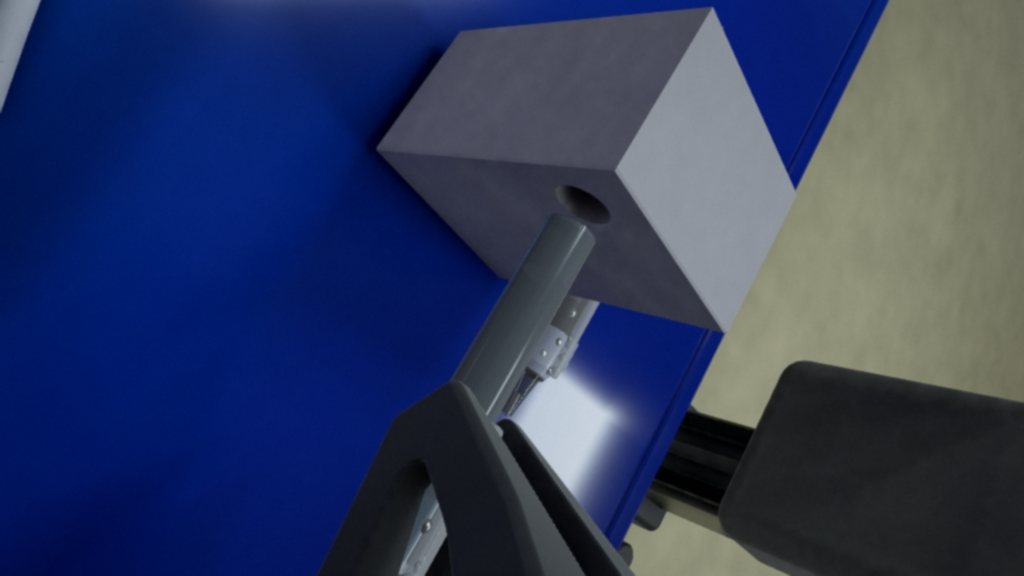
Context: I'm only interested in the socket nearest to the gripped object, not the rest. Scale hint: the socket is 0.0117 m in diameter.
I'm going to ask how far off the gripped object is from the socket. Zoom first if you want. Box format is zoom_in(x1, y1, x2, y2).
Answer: zoom_in(420, 150, 680, 410)
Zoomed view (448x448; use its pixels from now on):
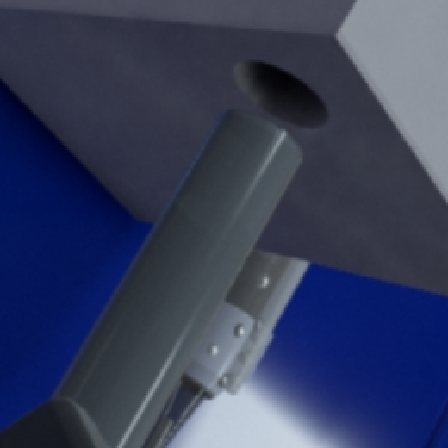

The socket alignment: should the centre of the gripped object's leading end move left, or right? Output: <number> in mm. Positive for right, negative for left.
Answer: -1

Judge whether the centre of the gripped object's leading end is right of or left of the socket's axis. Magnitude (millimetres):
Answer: 1 mm right

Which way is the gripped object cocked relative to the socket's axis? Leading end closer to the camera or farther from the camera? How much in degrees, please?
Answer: 0.0 degrees

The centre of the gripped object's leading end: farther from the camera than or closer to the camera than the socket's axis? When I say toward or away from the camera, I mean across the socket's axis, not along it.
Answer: Closer
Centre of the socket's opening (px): [280, 95]
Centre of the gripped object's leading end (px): [261, 136]
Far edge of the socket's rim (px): [269, 113]
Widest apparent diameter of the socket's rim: 107 px
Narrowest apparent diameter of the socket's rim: 45 px
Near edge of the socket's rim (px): [292, 74]
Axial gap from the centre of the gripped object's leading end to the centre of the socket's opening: 6 mm
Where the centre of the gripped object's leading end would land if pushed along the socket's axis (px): [287, 92]
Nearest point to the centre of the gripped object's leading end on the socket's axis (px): [254, 139]
